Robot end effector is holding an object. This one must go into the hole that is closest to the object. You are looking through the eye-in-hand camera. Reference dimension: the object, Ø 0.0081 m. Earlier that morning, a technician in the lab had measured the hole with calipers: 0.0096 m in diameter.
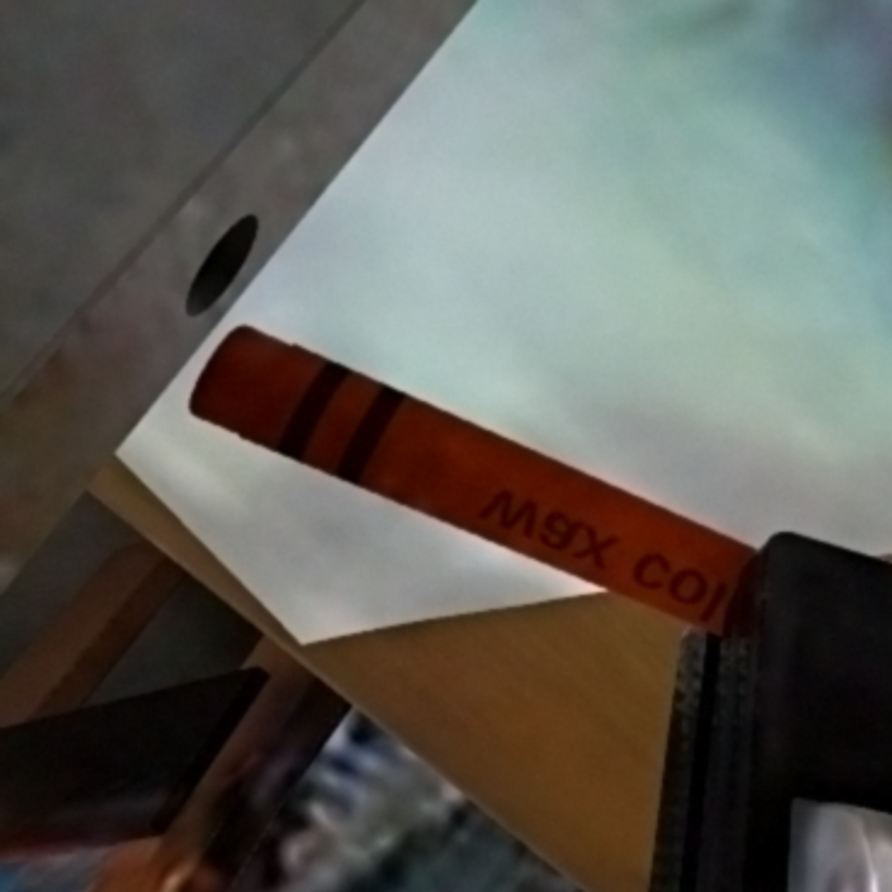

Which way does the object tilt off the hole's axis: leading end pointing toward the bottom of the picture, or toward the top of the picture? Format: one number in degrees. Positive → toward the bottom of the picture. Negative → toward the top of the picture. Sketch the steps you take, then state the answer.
Leading end at (214, 367)
30 mm back along its center line: (582, 525)
If it were straight, that would be at (576, 539)
The difference has a component of 15.3 px toward the top of the picture
At about 12.47 px/mm, that's 15.3 / 12.47 = 1.2 mm
Its tail end leans asin(1.2 / 30) = 2° that way, so its leading end points toward the bottom of the picture
Answer: 2

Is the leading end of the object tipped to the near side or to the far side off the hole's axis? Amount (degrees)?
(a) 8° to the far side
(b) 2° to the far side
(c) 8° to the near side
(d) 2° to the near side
d

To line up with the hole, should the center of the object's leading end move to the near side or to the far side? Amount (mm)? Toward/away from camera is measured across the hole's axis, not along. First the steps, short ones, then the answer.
Leading end at (214, 367), hole at (222, 265)
Gap along the axis ≈ 5.3 mm
Pushed straight in, it lands at (144, 333)
Its miss has a component of 28.0 px to the near side
Scale that way ≈ 3.97 px/mm
Offset = 28.0 / 3.97 = 7.1 mm
Answer: far side, 7.1 mm
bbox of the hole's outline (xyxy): [185, 214, 258, 316]
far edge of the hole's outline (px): (237, 274)
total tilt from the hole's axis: 3°
